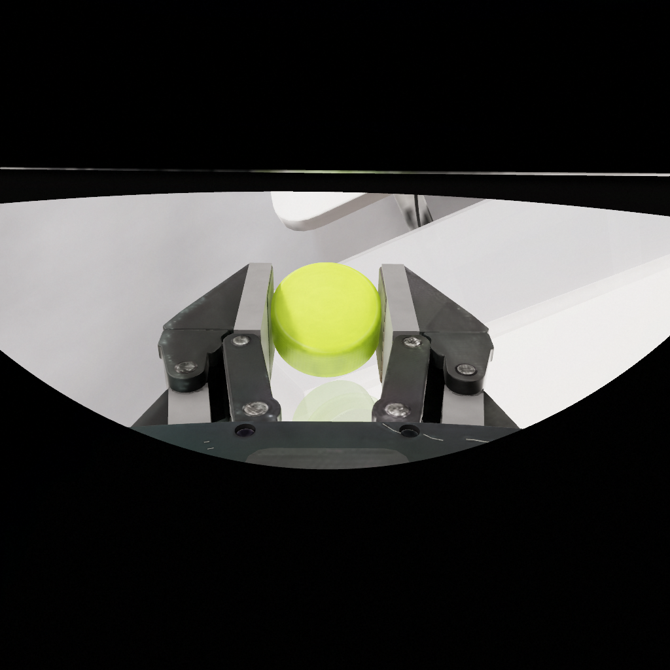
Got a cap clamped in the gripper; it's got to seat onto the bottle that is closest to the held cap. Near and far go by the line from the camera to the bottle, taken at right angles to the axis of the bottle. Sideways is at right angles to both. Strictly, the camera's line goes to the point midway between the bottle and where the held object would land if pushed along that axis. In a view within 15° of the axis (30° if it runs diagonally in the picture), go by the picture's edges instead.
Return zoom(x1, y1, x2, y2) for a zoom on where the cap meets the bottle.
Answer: zoom(230, 220, 510, 500)
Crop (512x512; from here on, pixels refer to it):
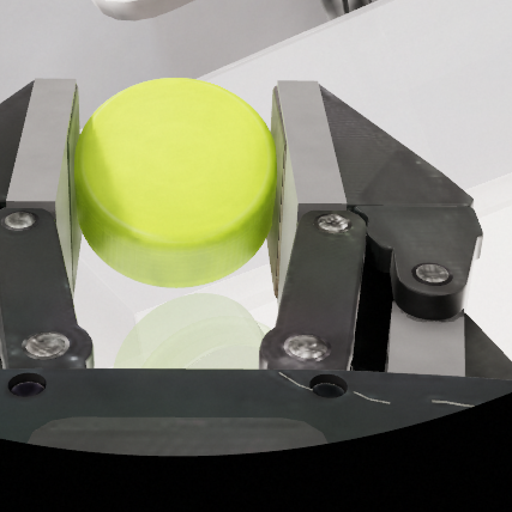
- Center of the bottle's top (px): [185, 362]
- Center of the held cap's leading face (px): [175, 200]
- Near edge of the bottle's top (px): [224, 418]
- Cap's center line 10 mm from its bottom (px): [176, 163]
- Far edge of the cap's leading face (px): [131, 127]
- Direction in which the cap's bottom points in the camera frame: [-0.02, 0.52, 0.86]
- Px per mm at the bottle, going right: 6.4
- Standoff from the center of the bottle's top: 21 mm
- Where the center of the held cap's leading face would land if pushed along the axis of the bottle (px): [226, 275]

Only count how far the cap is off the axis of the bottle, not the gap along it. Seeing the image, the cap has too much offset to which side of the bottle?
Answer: The right

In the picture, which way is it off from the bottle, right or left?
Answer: right

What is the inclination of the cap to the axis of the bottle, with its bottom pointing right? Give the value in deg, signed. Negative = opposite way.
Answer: -16

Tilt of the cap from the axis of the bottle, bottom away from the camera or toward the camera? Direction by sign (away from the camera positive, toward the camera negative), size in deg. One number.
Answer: +18

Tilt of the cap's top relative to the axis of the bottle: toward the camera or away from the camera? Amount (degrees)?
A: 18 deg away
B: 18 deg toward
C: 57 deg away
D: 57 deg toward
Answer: B

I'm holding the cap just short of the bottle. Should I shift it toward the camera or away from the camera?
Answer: I should shift it toward the camera.
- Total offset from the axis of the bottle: 16 mm
